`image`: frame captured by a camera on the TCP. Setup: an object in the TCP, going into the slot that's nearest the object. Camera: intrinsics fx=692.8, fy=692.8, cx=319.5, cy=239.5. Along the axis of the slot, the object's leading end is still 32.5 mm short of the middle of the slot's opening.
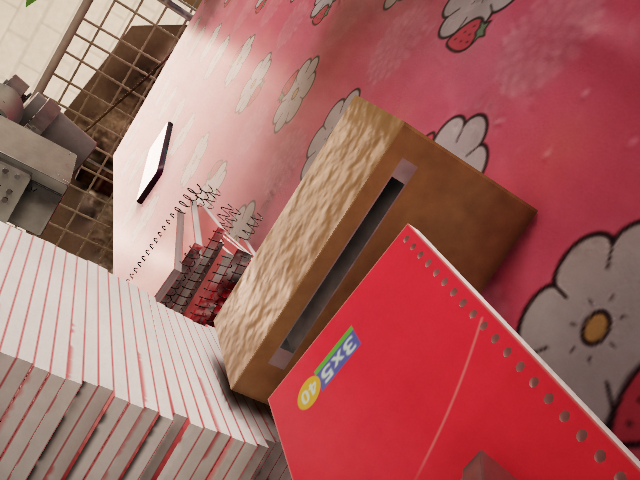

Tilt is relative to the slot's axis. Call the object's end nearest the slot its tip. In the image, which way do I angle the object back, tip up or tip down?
Tip down
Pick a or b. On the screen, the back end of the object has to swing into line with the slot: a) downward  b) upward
b
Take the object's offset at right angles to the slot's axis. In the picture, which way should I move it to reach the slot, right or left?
right
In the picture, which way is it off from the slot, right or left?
left
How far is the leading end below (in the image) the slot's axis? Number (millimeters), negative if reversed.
4.1
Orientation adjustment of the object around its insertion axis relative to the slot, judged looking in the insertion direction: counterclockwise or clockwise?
counterclockwise
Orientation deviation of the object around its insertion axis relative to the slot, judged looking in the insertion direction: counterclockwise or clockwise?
clockwise
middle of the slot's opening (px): (341,267)
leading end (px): (341,317)
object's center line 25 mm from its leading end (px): (363,357)
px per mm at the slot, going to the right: 2.5
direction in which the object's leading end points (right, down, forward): [-0.25, -0.40, 0.88]
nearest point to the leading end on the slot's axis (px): (367,303)
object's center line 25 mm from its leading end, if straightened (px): (364,353)
